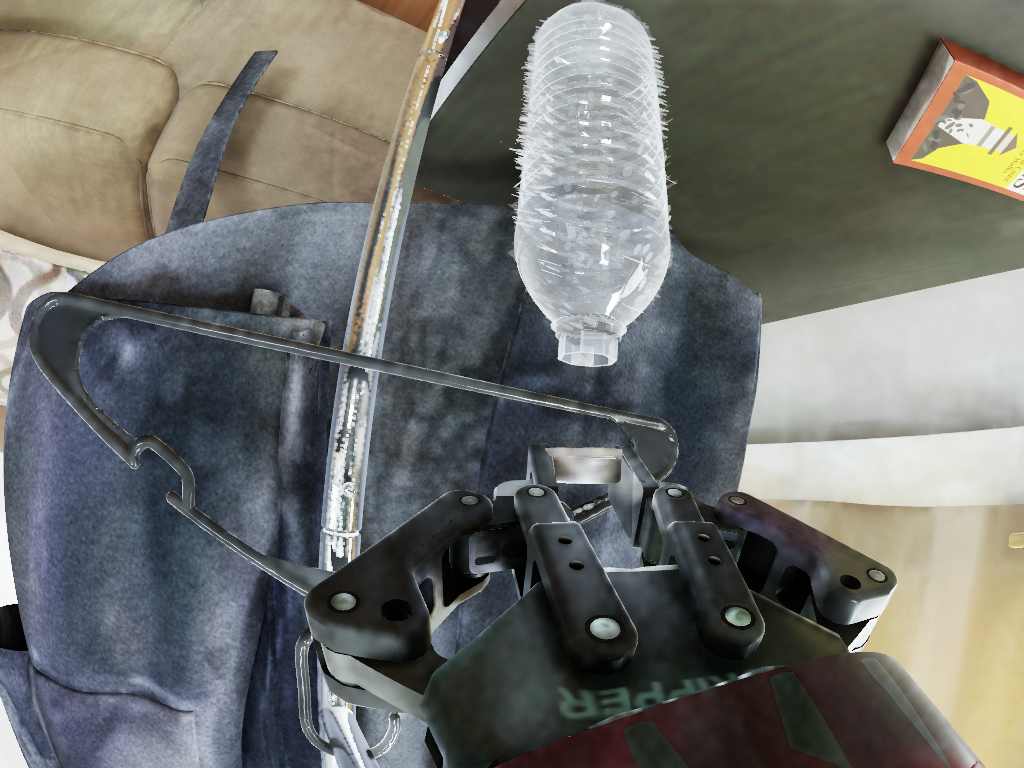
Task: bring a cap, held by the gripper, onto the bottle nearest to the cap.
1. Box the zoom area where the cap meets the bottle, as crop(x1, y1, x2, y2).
crop(500, 350, 690, 540)
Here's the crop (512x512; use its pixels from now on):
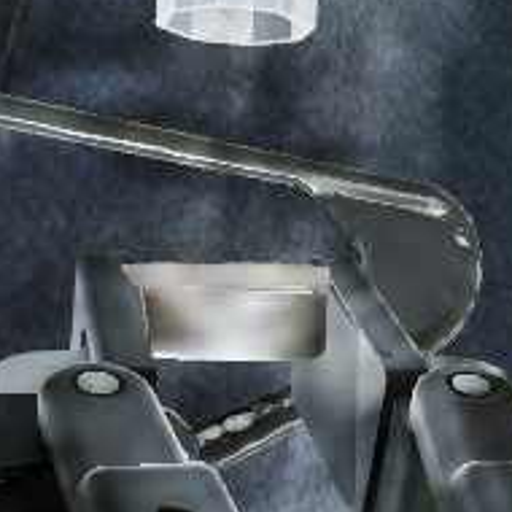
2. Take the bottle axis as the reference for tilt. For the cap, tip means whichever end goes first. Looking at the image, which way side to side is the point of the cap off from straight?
Left
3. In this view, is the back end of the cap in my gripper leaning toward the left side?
No
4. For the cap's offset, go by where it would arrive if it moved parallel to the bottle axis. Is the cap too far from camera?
No
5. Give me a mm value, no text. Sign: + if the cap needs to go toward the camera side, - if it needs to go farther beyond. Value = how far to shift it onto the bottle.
-4
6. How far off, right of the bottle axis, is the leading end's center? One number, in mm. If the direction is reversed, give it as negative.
1
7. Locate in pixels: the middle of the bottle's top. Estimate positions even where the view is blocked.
(234, 26)
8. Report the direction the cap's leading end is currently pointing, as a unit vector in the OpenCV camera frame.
[0.03, -0.98, 0.19]
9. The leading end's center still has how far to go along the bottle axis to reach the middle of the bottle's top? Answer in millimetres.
34 mm
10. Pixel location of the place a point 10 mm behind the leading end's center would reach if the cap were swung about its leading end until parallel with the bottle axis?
(217, 342)
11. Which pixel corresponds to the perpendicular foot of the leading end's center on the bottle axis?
(218, 269)
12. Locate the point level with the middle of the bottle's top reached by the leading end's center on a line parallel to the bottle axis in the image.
(240, 18)
